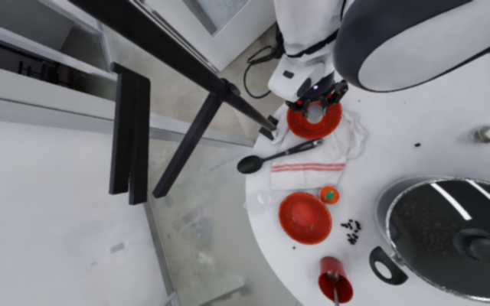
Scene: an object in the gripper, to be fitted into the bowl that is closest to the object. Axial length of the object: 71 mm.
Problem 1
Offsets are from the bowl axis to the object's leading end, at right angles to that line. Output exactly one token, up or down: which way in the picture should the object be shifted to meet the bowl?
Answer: up
